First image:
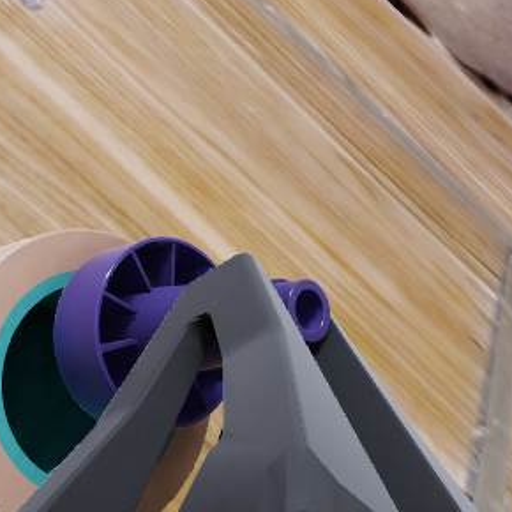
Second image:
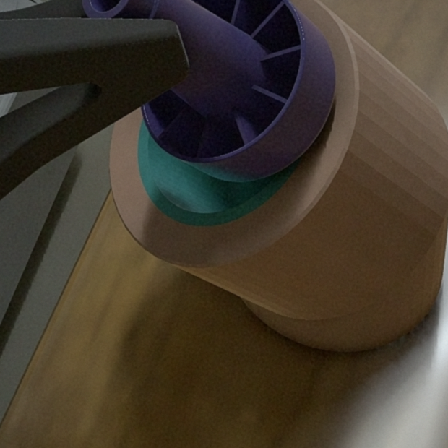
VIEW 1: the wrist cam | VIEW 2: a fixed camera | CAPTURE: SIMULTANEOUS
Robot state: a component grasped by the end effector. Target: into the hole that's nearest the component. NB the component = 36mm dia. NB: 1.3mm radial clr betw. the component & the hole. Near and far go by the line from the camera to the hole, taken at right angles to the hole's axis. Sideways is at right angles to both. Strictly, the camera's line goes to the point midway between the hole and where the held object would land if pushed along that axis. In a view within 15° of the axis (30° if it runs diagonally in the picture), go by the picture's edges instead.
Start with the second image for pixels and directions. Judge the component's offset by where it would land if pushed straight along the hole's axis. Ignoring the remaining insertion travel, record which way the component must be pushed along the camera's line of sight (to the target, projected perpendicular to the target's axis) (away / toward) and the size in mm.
Away, 7 mm
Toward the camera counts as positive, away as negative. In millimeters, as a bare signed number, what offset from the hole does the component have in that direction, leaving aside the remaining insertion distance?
7
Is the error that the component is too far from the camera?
No
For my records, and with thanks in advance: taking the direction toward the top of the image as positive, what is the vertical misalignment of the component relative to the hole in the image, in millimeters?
+8 mm
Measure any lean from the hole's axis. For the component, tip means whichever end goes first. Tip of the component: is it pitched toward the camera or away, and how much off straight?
Away, 4°
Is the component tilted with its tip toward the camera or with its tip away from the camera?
It's tilted 4° with its tip away from the camera.
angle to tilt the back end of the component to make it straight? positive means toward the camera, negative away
-4°
